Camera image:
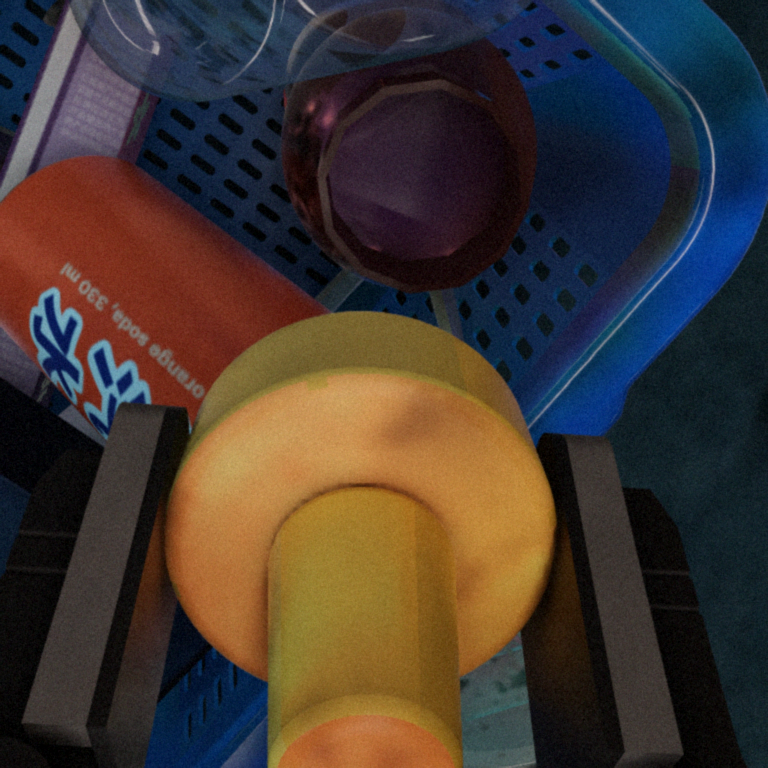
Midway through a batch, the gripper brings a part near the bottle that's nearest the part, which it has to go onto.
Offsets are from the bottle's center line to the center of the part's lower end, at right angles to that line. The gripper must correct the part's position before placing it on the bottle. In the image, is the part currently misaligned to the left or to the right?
To the left
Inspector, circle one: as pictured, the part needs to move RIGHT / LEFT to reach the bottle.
Right
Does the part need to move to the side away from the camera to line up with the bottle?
No
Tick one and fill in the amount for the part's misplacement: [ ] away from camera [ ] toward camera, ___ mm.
Away from camera, 20.4 mm
